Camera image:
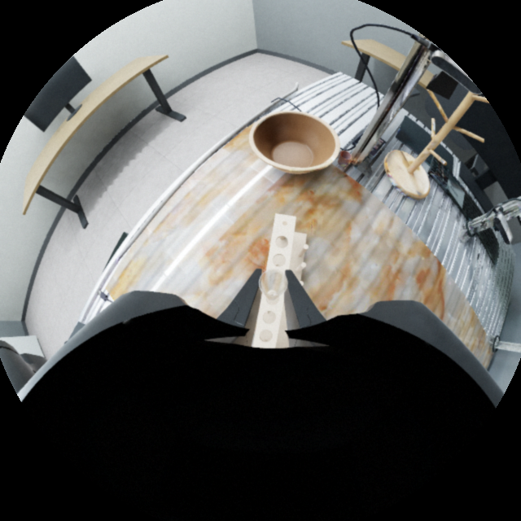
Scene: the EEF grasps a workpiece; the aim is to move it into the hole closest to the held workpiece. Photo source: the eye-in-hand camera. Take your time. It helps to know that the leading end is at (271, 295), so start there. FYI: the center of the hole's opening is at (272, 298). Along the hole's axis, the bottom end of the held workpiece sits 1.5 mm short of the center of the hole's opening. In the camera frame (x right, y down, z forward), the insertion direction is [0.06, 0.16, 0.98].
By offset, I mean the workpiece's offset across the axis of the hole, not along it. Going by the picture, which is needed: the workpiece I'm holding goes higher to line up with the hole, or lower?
lower
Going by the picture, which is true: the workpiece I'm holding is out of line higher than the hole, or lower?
higher
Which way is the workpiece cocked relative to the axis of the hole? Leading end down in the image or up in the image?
Down
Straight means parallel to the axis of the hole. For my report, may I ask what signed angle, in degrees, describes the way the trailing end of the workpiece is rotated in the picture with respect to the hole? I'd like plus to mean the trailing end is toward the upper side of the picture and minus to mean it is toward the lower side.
+3°
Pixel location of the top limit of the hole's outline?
(272, 291)
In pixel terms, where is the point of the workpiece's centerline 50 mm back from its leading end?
(271, 293)
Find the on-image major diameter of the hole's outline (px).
13 px
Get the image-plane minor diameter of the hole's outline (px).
13 px
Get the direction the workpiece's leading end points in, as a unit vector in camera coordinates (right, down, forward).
[0.05, 0.22, 0.97]
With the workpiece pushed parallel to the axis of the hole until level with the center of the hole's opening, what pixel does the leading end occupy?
(271, 295)
